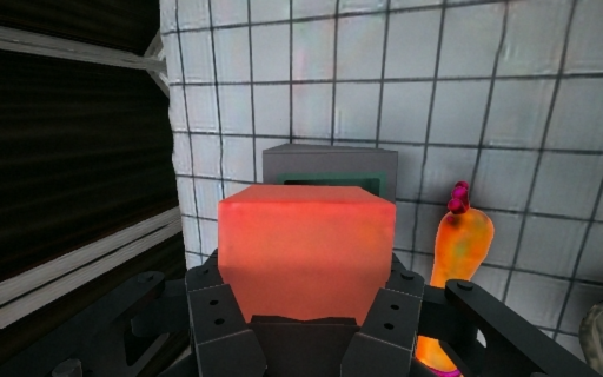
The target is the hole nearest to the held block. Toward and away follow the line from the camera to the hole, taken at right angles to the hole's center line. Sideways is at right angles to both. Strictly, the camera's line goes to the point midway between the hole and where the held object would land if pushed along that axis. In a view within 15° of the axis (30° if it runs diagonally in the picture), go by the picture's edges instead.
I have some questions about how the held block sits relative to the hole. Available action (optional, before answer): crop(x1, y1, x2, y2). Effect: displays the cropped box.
crop(160, 67, 470, 377)
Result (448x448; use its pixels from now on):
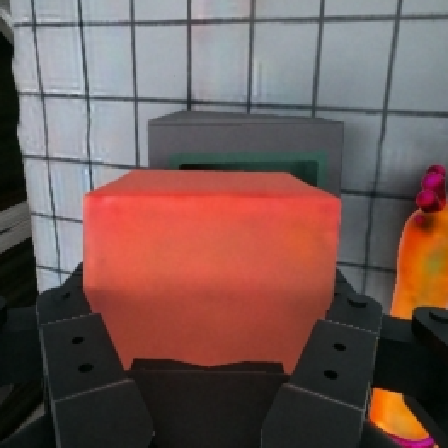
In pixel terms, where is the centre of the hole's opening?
[248, 230]
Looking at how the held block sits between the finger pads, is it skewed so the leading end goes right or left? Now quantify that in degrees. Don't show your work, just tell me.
0°
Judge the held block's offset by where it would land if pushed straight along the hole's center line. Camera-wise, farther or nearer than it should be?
Nearer
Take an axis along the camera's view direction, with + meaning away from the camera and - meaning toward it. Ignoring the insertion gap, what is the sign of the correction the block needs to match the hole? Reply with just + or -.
+
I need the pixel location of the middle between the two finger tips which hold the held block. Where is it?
[208, 273]
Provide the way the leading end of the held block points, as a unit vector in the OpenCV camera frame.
[0.01, -0.12, 0.99]
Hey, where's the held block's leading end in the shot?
[208, 247]
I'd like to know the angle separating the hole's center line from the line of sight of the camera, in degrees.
23
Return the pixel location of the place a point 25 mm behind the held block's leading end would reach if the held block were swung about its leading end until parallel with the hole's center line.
[217, 271]
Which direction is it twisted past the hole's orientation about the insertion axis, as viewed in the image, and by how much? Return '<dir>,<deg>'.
clockwise,2
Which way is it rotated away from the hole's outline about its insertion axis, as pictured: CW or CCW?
CW
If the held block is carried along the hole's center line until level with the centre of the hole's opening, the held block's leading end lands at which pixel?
[202, 231]
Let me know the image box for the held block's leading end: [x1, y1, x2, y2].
[131, 168, 289, 322]
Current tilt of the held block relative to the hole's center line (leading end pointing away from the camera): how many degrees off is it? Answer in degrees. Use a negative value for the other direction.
7
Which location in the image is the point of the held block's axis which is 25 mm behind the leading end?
[208, 267]
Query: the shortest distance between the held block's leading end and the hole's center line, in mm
23.6
